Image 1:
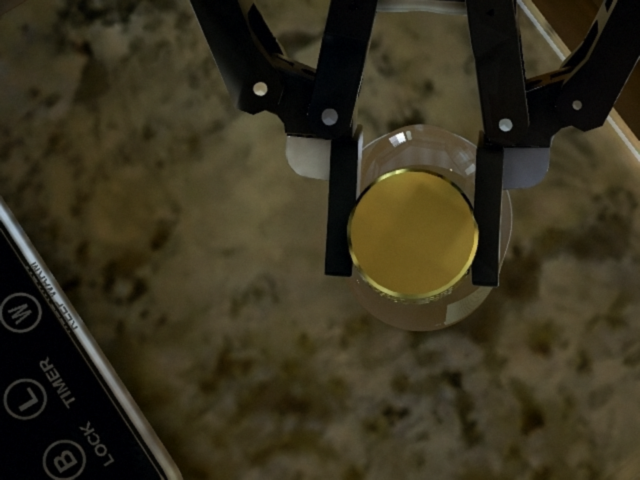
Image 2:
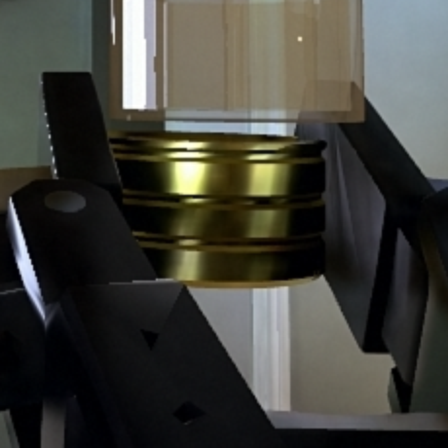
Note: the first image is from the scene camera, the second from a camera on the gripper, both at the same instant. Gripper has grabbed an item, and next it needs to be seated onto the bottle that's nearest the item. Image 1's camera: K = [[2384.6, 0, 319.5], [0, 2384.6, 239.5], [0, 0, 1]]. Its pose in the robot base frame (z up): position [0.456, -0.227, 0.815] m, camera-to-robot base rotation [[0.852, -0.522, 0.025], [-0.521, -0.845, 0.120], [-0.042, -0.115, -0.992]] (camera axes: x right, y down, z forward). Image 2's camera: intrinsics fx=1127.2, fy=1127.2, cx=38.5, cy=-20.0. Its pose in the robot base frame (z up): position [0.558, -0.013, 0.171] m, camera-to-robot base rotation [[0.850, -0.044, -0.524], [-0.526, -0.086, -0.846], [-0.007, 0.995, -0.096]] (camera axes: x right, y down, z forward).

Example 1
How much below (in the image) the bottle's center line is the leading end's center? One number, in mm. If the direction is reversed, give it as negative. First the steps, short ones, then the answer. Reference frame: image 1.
Leading end at (413, 241), bottle at (420, 183)
Gap along the axis ≈ 2.8 mm
Pushed straight on, it lands at (413, 242)
Its miss has a component of 59.1 px toward the bottom of the picture
Scale that way ≈ 3.67 px/mm
Offset = 59.1 / 3.67 = 16.1 mm
So: 16.1
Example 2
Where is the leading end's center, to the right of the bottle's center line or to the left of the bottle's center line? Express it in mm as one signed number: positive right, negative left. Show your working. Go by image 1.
Leading end at (413, 241), bottle at (420, 183)
Gap along the axis ≈ 2.8 mm
Pushed straight on, it lands at (413, 242)
Its miss has a component of 7.1 px left
Scale that way ≈ 3.7 px/mm
Offset = 7.1 / 3.7 = 1.9 mm
So: -1.9
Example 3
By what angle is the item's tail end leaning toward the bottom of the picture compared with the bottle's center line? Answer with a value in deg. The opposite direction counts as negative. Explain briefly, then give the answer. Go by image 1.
Leading end at (413, 241)
10 mm back along its center line: (413, 236)
If it were straight, that would be at (413, 236)
The difference has a component of 0.0 px toward the bottom of the picture
At about 3.76 px/mm, that's 0.0 / 3.76 = 0.0 mm
Its tail end leans asin(0.0 / 10) = 0° that way
So: 0
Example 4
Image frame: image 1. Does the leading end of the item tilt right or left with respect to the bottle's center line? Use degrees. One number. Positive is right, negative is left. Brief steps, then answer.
Leading end at (413, 241)
10 mm back along its center line: (413, 236)
If it were straight, that would be at (413, 236)
The difference has a component of 0.6 px left
At about 3.78 px/mm, that's 0.6 / 3.78 = 0.2 mm
Its tail end leans asin(0.2 / 10) = 1° that way, so its leading end points right
So: 1
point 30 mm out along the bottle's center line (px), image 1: (420, 166)
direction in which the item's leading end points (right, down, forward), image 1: [0.06, 0.11, 0.99]
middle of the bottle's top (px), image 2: (234, 119)
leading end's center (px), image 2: (202, 135)
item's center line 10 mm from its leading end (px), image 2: (201, 207)
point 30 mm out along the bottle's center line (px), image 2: (237, 359)
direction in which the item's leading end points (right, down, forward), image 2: [0.02, -1.00, 0.10]
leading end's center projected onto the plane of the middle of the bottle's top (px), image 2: (202, 116)
